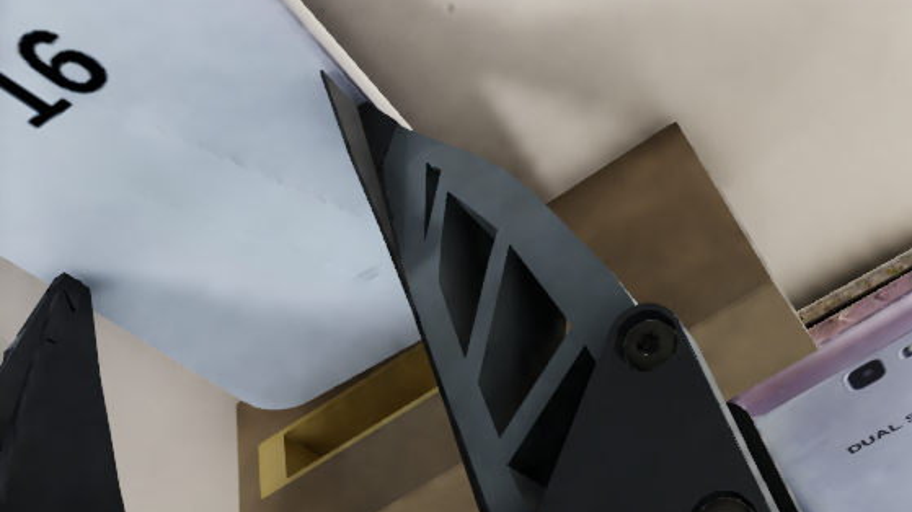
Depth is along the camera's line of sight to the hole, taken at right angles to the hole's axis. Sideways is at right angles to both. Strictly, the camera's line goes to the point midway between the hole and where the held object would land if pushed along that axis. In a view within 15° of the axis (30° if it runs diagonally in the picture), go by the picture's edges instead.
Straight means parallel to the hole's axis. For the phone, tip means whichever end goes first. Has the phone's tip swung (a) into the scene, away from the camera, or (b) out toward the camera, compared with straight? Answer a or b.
a

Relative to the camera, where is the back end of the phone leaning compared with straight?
Toward the camera

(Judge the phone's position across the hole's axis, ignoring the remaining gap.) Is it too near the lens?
No

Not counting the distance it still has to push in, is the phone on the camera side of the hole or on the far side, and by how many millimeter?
On the far side, 4.7 mm.

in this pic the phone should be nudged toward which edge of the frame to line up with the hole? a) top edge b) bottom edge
b

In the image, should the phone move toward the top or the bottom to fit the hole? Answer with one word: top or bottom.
bottom
